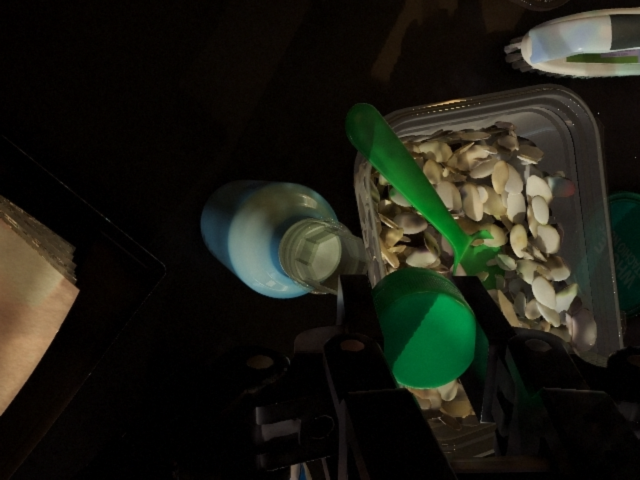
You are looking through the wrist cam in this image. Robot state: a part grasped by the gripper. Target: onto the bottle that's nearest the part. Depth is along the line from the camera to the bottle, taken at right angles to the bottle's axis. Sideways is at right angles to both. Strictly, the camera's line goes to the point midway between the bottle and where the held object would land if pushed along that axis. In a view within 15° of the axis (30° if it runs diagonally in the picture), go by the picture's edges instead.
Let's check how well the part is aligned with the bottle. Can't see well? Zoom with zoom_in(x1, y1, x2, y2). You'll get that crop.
zoom_in(280, 160, 530, 410)
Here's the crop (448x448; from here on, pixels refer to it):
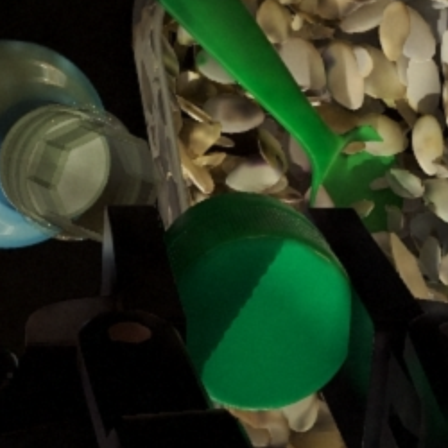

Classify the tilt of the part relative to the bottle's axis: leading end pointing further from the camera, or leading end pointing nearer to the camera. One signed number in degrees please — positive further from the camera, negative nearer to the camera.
+11

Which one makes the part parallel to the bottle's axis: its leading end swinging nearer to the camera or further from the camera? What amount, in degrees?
Nearer, 11°

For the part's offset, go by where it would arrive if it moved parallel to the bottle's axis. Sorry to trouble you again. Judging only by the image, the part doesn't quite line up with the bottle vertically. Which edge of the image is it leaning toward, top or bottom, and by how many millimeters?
Bottom, 4.3 mm

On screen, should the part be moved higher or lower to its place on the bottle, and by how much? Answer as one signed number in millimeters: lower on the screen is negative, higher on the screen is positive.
+4.3 mm

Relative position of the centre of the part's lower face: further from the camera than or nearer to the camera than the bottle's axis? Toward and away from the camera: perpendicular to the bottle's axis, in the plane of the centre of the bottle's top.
Further

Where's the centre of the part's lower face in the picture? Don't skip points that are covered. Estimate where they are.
(237, 274)

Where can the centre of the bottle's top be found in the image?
(106, 185)

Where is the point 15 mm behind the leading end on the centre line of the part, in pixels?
(257, 315)

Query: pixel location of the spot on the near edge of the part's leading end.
(161, 236)

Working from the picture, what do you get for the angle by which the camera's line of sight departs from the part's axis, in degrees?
23°

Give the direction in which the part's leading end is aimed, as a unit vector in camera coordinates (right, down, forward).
[-0.04, -0.24, 0.97]

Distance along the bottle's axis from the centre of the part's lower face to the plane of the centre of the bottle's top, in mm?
38.3 mm

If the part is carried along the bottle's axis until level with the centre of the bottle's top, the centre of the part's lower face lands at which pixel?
(141, 228)
